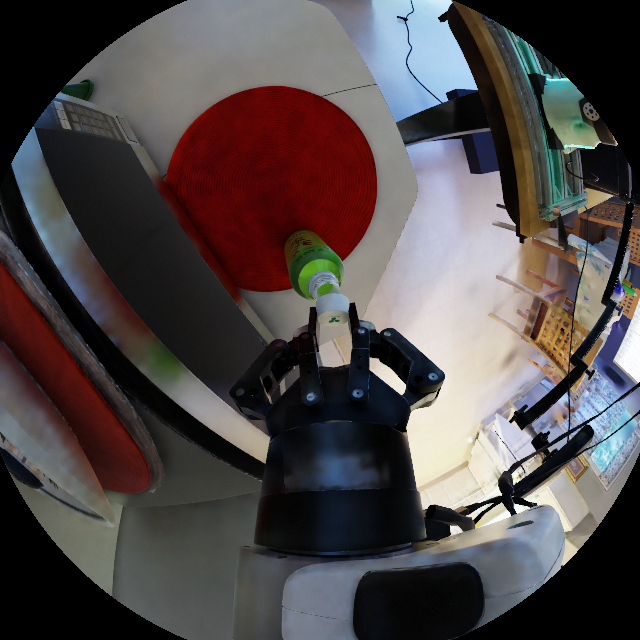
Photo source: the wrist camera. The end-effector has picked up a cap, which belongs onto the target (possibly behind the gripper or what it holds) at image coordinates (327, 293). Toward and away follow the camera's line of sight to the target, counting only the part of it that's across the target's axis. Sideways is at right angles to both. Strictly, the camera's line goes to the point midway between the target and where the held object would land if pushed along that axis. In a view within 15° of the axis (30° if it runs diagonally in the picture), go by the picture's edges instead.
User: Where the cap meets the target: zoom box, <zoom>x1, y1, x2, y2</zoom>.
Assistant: <zoom>270, 260, 370, 360</zoom>
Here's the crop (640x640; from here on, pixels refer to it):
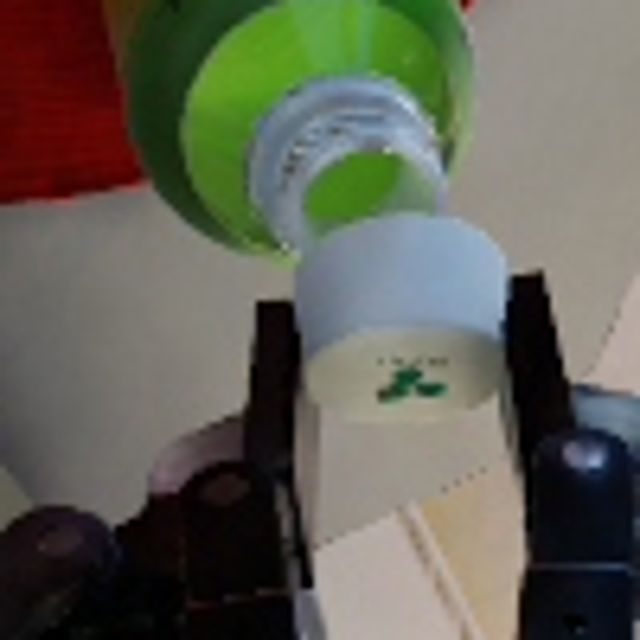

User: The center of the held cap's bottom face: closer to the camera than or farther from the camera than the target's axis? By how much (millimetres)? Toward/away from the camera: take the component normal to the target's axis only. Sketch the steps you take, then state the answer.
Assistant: Leading end at (398, 270), target at (367, 213)
Gap along the axis ≈ 19.4 mm
Pushed straight on, it lands at (370, 215)
Its miss has a component of 3.3 px farther from the camera
Scale that way ≈ 5.93 px/mm
Offset = 3.3 / 5.93 = 0.6 mm
Answer: Farther, 0.6 mm

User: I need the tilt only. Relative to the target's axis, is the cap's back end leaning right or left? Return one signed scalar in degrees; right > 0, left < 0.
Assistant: -19

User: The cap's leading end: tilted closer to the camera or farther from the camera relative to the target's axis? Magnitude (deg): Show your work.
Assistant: Leading end at (398, 270)
10 mm back along its center line: (403, 331)
If it were straight, that would be at (415, 301)
The difference has a component of 27.4 px farther from the camera
At about 6.37 px/mm, that's 27.4 / 6.37 = 4.3 mm
Its back end leans asin(4.3 / 10) = 25° that way, so its leading end points closer to the camera
Answer: Closer, 25°
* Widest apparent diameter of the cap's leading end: 214 px
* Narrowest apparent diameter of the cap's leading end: 114 px
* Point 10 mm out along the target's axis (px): (381, 240)
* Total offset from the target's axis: 0.6 mm
